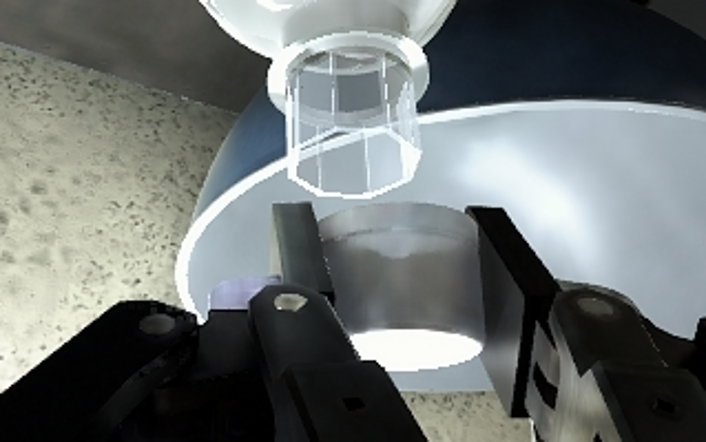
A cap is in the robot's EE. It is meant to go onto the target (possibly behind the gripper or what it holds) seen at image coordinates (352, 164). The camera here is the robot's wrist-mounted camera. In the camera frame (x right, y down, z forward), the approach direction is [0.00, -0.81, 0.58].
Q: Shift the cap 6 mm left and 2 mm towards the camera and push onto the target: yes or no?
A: No. Swing the cap's back end 6° towards the camera, pivoting on its leading end. Then make that move, and guide it straight on.
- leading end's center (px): (390, 234)
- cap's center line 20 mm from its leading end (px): (398, 343)
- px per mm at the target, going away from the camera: 2.8
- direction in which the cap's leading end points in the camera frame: [0.00, -0.87, 0.49]
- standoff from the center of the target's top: 15 mm
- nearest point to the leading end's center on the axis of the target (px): (357, 231)
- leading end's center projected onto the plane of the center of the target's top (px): (384, 168)
